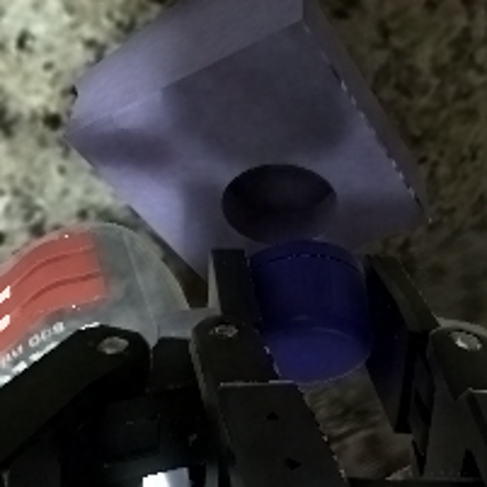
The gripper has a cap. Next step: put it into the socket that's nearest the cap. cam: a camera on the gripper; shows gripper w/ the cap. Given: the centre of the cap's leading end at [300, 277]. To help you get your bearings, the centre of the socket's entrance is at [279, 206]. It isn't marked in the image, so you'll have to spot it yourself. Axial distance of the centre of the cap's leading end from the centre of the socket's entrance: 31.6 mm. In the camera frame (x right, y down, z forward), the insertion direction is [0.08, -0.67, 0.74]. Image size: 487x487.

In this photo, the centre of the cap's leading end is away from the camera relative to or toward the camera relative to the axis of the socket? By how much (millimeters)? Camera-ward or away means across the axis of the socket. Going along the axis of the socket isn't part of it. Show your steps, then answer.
Leading end at [300, 277], socket at [279, 206]
Gap along the axis ≈ 31.6 mm
Pushed straight in, it lands at [299, 182]
Its miss has a component of 24.5 px toward the camera
Scale that way ≈ 2.62 px/mm
Offset = 24.5 / 2.62 = 9.4 mm
=> 9.4 mm toward

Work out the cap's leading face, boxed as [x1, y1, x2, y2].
[237, 239, 363, 310]

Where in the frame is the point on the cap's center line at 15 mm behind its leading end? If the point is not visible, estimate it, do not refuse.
[305, 334]

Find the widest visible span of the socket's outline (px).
117

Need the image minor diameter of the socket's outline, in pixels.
81

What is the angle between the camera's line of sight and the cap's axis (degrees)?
56

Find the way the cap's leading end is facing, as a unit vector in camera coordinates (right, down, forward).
[0.01, -0.72, 0.69]

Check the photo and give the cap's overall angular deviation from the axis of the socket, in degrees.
6
